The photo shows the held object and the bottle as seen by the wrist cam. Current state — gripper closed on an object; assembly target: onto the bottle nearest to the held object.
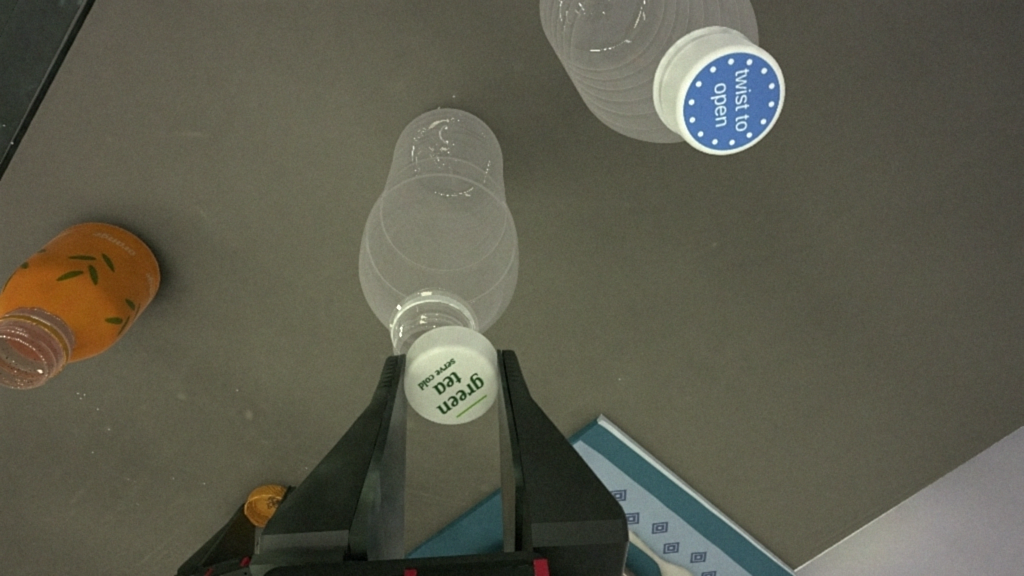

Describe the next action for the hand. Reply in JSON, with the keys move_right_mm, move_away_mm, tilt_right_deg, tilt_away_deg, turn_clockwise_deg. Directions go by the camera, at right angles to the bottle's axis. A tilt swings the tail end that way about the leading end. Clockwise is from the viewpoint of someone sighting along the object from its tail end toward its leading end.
{"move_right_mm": -7.0, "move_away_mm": 3.0, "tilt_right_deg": 0, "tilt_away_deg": 5, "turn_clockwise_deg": 0}
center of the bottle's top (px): (431, 356)
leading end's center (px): (452, 365)
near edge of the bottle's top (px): (433, 325)
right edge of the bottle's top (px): (468, 358)
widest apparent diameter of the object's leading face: 93 px
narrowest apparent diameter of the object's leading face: 78 px
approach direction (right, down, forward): [-0.06, -0.51, 0.86]
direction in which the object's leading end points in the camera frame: [-0.07, -0.43, 0.90]
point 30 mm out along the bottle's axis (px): (426, 415)
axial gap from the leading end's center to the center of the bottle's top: 8.8 mm
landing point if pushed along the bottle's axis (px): (452, 350)
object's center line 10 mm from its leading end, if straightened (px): (451, 385)
